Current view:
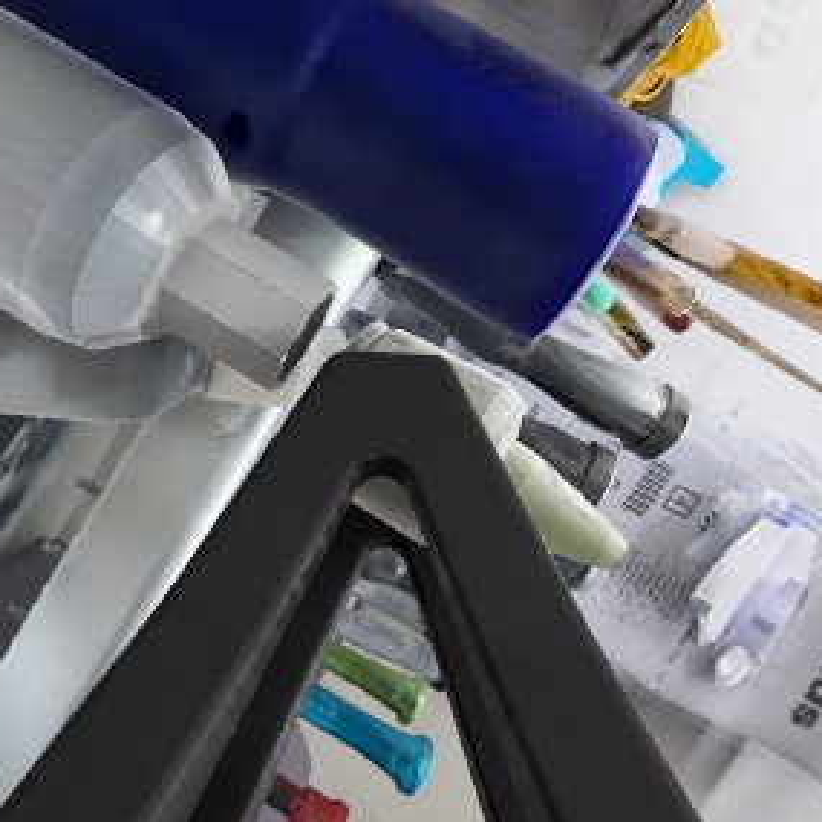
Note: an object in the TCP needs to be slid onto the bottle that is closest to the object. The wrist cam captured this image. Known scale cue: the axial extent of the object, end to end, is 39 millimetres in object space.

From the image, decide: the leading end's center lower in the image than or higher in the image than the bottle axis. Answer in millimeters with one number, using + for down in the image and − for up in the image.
+4.0
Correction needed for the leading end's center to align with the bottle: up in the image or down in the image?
Up
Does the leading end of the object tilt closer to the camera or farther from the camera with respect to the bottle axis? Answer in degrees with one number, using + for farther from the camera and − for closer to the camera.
+15
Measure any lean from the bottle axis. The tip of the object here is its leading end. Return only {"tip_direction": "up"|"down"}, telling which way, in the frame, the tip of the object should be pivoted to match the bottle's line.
{"tip_direction": "up"}
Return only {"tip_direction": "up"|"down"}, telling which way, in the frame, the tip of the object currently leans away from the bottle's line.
{"tip_direction": "down"}
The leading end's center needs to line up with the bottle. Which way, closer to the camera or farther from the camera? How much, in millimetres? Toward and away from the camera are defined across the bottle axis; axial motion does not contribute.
Hard to tell from this view: probably between 7.0 mm closer and 5.0 mm farther. I'd look again from closer, or from another side.
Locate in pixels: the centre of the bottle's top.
x=305, y=337
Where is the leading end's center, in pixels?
x=346, y=395
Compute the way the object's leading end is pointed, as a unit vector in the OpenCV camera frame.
[-0.85, -0.43, 0.31]
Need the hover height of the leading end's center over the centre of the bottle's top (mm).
8.9 mm
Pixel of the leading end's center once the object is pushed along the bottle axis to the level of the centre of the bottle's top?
x=290, y=362
